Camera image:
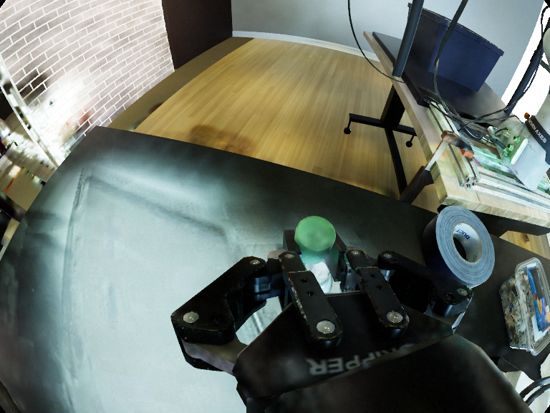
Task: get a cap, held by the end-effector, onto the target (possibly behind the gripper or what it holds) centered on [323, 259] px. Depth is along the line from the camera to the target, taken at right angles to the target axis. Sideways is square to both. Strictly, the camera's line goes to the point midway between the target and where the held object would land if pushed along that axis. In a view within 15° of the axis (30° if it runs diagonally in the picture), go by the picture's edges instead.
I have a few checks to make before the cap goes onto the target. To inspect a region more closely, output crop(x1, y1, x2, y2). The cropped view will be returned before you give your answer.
crop(250, 190, 370, 310)
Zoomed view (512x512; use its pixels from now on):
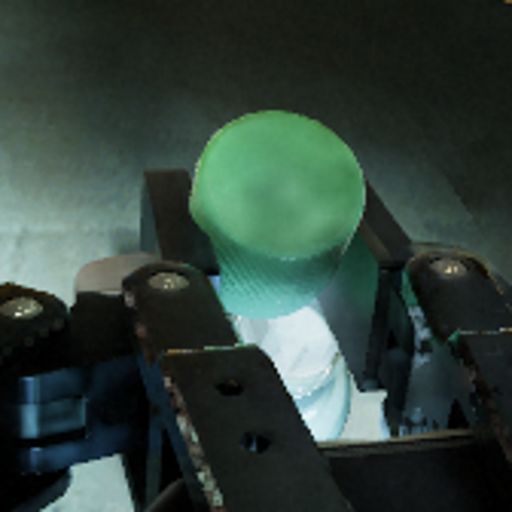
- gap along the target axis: 21.7 mm
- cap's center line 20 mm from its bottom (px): (280, 189)
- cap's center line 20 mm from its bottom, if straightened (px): (279, 195)
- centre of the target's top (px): (312, 295)
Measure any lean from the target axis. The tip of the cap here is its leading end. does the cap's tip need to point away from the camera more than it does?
yes
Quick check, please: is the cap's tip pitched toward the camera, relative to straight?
Yes
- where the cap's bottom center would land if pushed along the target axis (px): (240, 295)
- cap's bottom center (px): (258, 249)
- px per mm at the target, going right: 5.4
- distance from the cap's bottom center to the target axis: 13.5 mm
